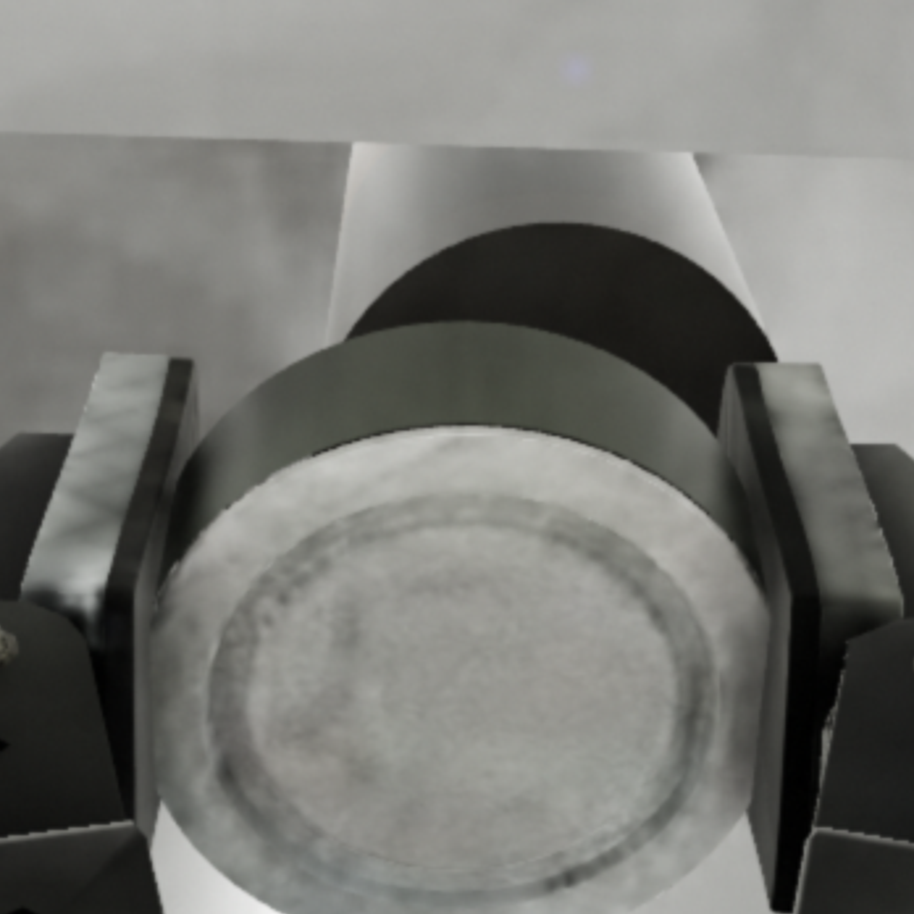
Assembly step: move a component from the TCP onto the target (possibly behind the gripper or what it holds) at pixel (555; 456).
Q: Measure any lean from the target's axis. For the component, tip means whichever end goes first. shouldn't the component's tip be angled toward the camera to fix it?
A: no
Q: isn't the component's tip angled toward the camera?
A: yes
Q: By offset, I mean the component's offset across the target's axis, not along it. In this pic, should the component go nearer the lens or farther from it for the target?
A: Farther
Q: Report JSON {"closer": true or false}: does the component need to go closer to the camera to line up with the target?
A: {"closer": false}
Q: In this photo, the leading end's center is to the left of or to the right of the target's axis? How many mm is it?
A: Left, 7.9 mm
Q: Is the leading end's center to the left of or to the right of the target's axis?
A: Left
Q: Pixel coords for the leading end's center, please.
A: (458, 583)
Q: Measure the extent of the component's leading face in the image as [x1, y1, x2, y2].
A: [155, 323, 758, 818]
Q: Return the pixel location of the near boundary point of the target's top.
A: (536, 220)
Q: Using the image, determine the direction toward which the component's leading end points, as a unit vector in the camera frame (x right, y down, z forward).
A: [-0.04, -0.42, 0.91]
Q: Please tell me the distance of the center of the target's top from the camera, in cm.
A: 20.1 cm
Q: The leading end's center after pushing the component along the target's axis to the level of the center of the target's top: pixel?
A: (452, 390)
